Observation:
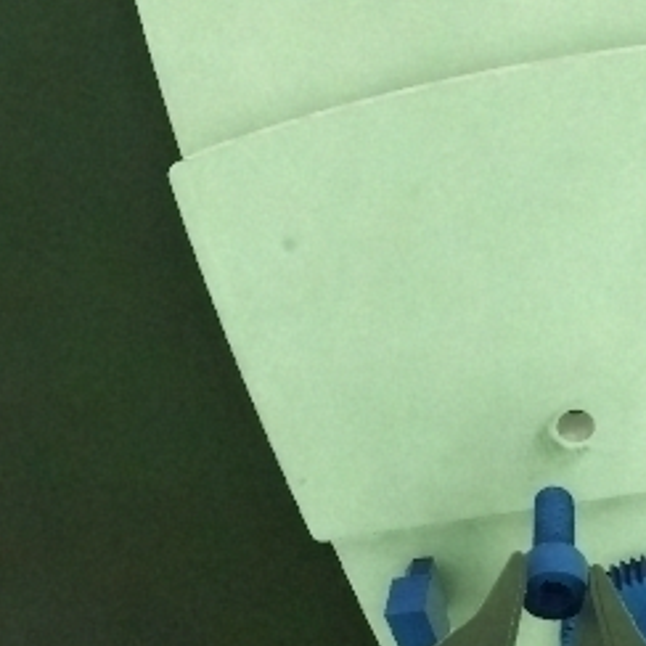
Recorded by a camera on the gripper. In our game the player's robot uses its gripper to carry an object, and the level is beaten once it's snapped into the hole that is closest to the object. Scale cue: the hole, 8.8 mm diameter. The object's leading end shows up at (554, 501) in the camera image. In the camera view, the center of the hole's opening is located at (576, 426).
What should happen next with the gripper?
Move the object 5.1 mm to the right. Then push it straight in.
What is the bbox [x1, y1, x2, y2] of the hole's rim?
[557, 410, 594, 442]
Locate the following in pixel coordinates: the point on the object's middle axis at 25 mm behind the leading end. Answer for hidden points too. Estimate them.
(554, 585)
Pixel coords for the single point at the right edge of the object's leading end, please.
(574, 501)
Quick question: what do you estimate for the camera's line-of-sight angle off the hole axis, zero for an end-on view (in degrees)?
30.9°
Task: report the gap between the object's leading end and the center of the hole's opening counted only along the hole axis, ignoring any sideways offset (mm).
30.2 mm
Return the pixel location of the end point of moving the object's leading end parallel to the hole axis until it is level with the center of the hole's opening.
(554, 426)
